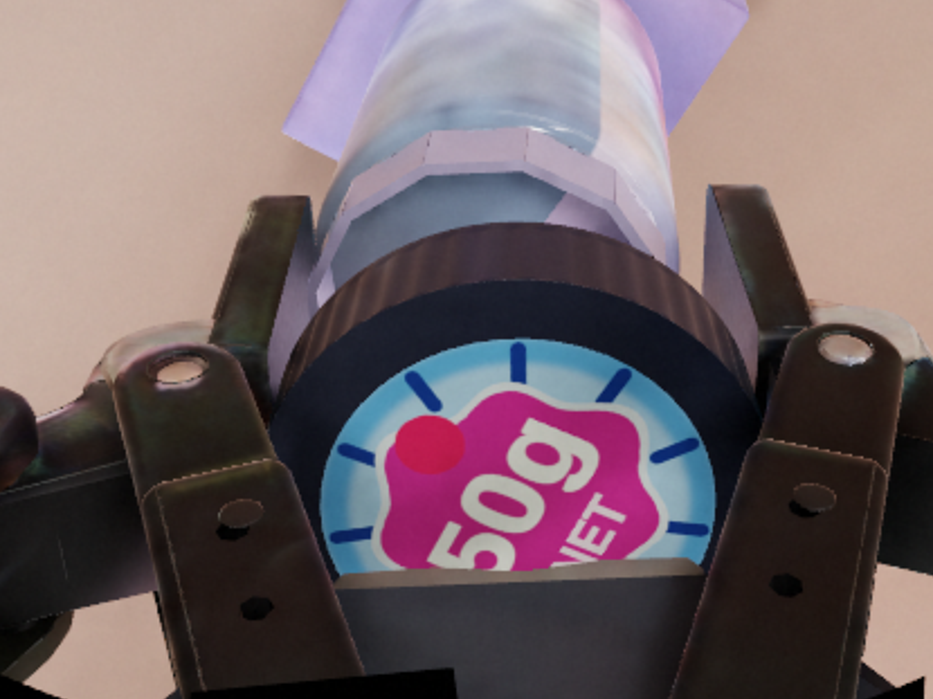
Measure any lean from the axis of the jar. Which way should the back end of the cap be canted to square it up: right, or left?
It should be canted left.
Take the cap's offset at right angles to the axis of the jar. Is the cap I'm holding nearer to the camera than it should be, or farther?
It's nearer than it should be.
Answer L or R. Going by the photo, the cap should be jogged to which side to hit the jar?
L
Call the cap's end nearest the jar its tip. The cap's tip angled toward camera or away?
away
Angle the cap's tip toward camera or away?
toward
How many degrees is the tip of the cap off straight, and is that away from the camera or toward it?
4.3°, away from the camera
